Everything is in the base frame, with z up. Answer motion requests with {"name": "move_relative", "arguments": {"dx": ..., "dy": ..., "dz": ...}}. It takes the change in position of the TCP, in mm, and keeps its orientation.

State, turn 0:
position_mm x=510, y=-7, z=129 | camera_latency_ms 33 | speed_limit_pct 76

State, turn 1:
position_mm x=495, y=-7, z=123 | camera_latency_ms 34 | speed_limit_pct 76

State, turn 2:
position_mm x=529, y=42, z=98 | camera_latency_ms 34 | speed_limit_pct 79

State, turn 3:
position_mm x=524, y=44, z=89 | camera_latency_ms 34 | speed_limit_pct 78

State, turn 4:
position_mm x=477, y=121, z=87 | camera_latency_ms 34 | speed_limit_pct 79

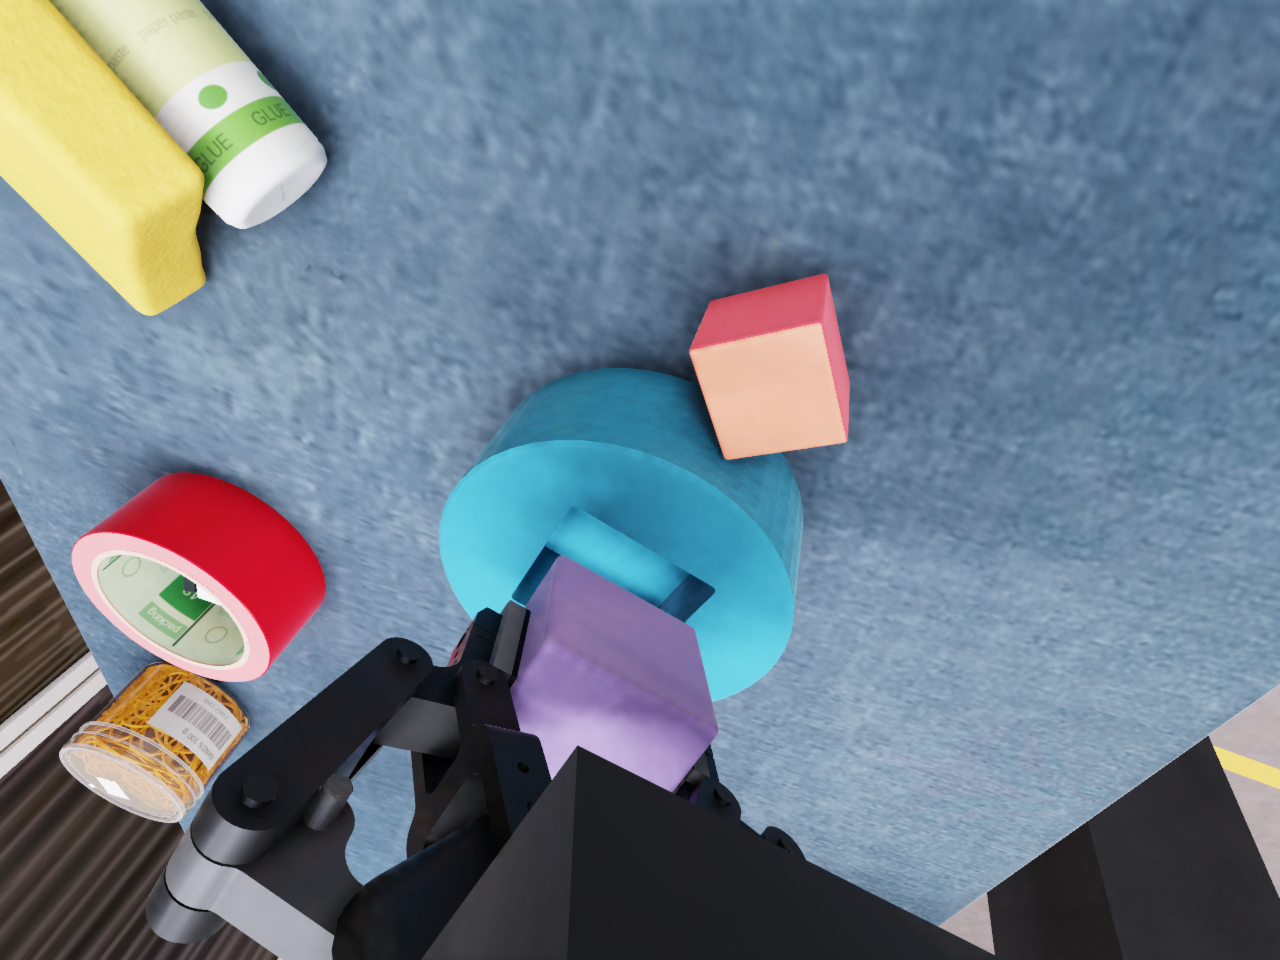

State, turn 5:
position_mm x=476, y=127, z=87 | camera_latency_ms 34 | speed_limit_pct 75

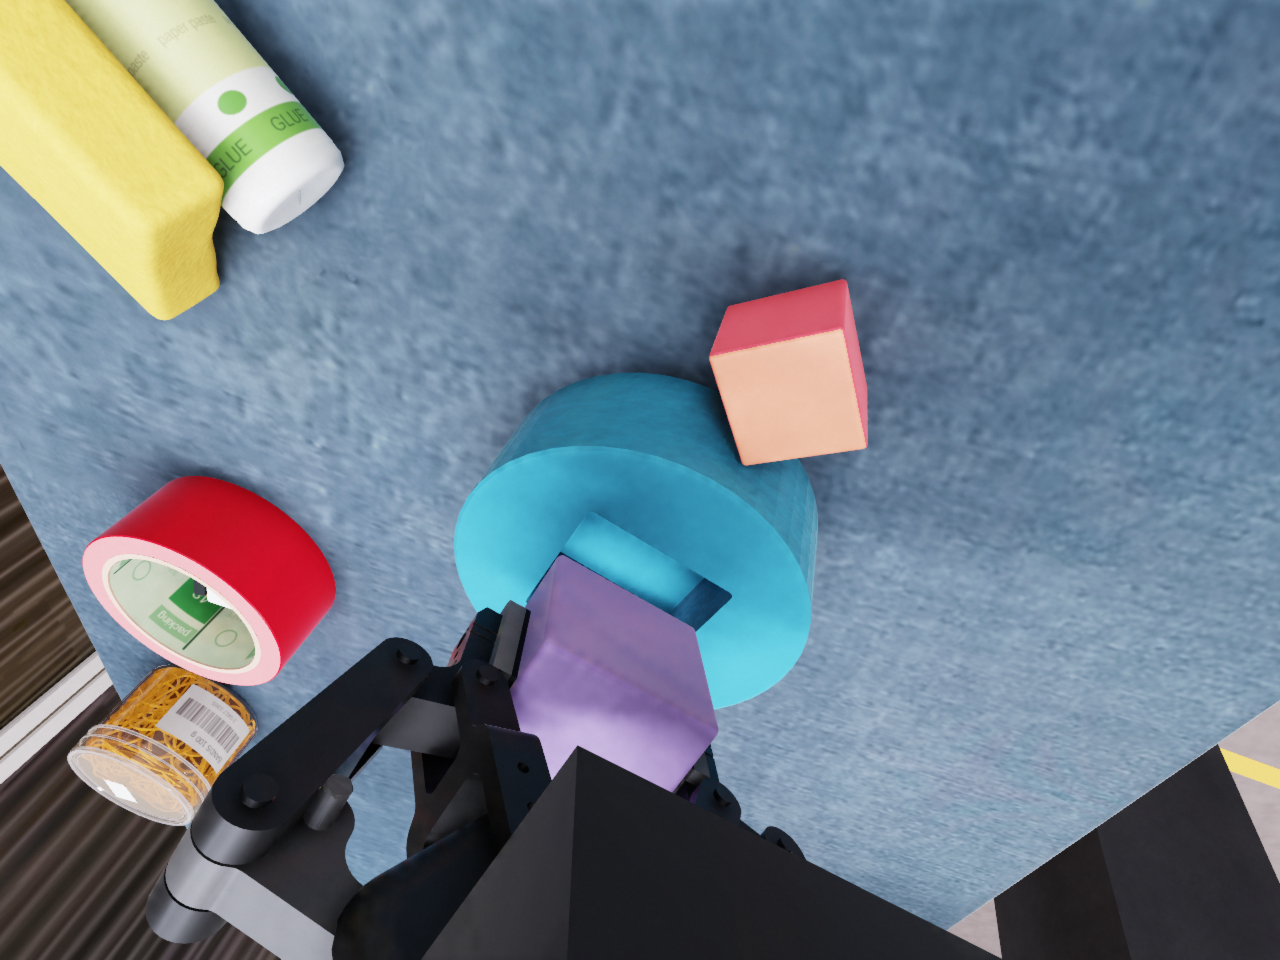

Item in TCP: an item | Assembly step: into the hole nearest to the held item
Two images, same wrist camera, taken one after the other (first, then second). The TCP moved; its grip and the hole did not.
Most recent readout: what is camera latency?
34 ms
